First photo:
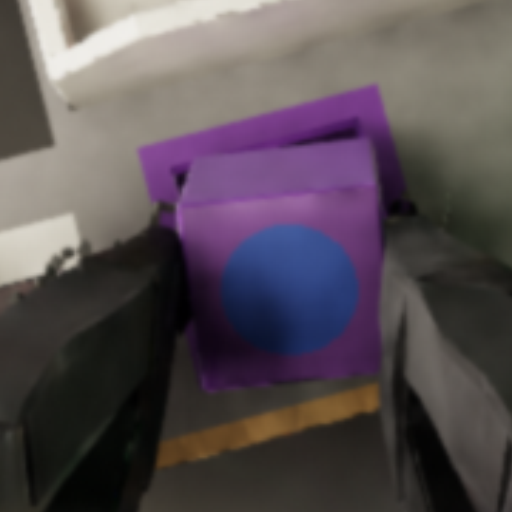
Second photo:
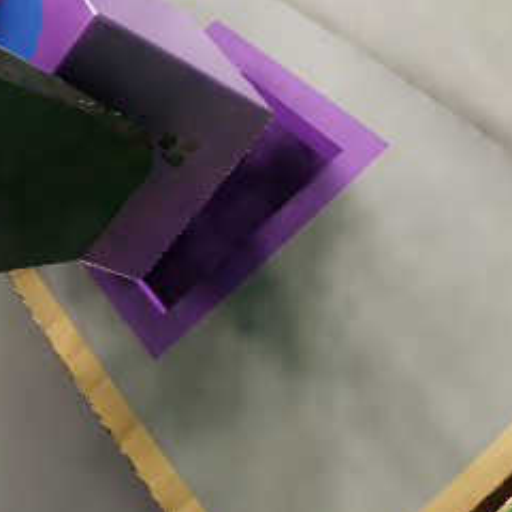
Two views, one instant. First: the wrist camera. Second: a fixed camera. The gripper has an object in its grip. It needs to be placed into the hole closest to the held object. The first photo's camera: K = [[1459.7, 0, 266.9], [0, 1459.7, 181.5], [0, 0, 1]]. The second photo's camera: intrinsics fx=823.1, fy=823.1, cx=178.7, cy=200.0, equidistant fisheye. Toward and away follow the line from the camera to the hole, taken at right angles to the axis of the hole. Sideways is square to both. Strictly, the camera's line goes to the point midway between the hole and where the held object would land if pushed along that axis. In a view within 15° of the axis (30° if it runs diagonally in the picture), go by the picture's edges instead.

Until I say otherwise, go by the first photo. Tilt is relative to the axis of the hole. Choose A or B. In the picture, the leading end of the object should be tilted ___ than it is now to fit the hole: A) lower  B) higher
A
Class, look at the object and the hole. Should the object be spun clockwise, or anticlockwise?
anticlockwise
